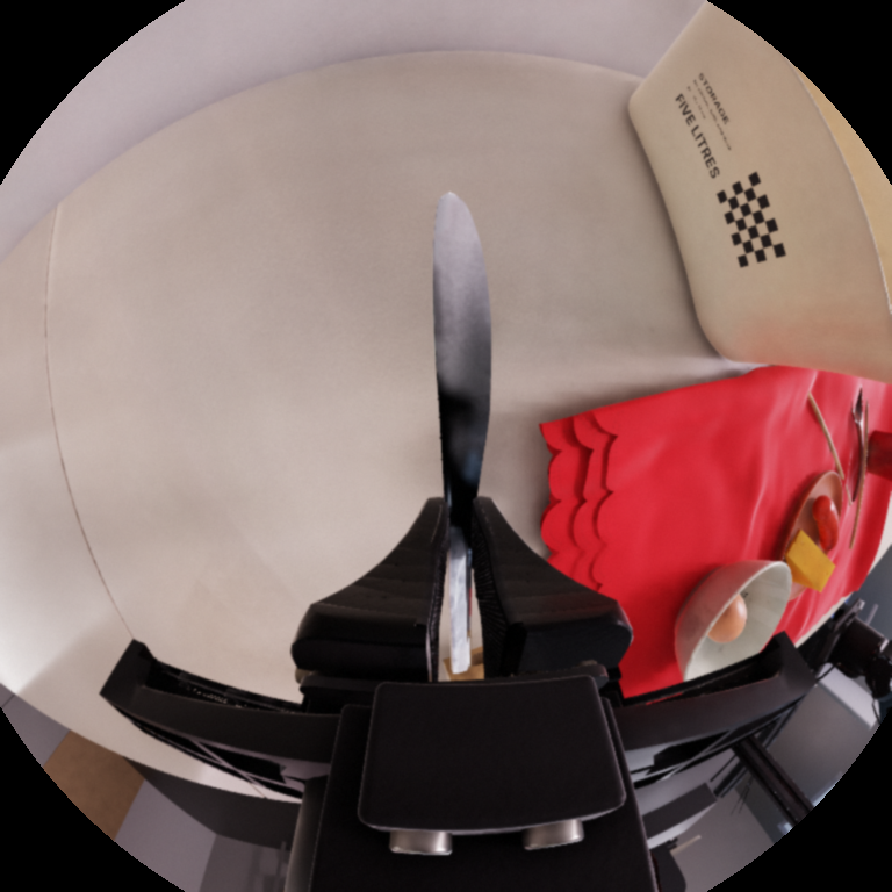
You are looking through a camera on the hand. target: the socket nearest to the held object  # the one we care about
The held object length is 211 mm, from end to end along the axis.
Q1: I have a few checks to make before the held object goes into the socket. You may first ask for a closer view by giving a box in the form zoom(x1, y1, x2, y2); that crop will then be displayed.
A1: zoom(400, 600, 520, 720)
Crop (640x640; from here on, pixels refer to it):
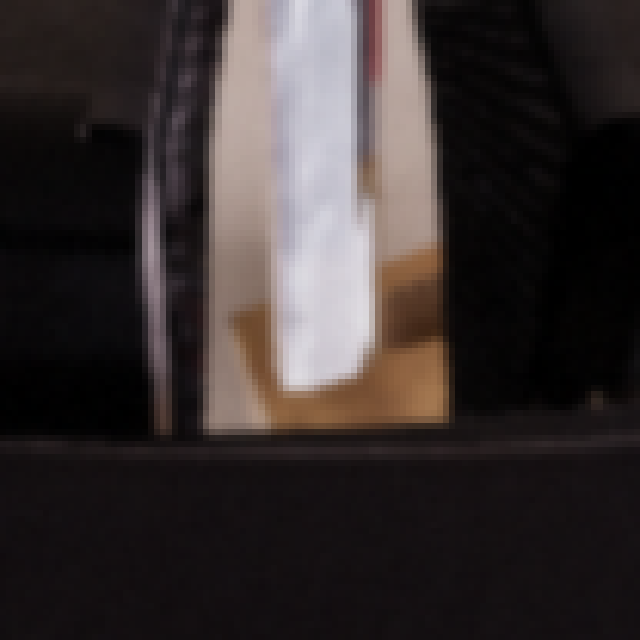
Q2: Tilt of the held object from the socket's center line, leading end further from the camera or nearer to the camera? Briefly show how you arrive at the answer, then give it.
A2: If it were straight, the held object would be seen about 16° from end-on
It's seen about 28° from end-on
Its rear end leans 28 - 16 = 12° further from the camera, so its leading end points nearer to the camera
=> Nearer
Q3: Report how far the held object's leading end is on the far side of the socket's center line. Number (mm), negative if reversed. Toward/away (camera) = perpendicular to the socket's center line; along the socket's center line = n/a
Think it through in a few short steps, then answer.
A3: Leading end at [327, 375], socket at [423, 310]
Gap along the axis ≈ 3.9 mm
Pushed straight in, it lands at [328, 384]
Its miss has a component of 76.4 px nearer to the camera
Scale that way ≈ 8.52 px/mm
Offset = 76.4 / 8.52 = 9.0 mm
=> -9.0
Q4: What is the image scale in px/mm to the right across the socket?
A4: 9.3
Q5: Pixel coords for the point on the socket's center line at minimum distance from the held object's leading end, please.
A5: [424, 299]
